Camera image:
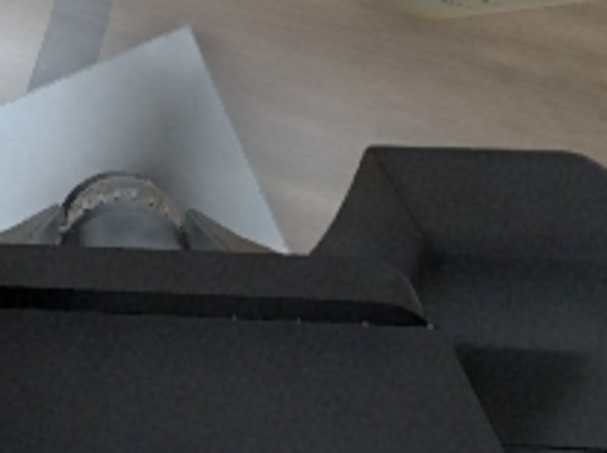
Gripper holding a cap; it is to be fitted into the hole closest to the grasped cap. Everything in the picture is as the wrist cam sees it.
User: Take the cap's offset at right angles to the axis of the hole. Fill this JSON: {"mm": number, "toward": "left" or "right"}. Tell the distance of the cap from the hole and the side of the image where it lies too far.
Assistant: {"mm": 1.8, "toward": "right"}

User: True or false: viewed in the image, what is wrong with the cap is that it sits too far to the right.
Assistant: True

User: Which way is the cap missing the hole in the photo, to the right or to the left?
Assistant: It's missing it to the right.

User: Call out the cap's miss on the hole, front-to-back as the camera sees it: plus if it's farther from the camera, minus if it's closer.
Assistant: -3.8 mm

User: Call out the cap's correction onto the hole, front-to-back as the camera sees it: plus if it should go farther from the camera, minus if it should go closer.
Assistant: +3.8 mm
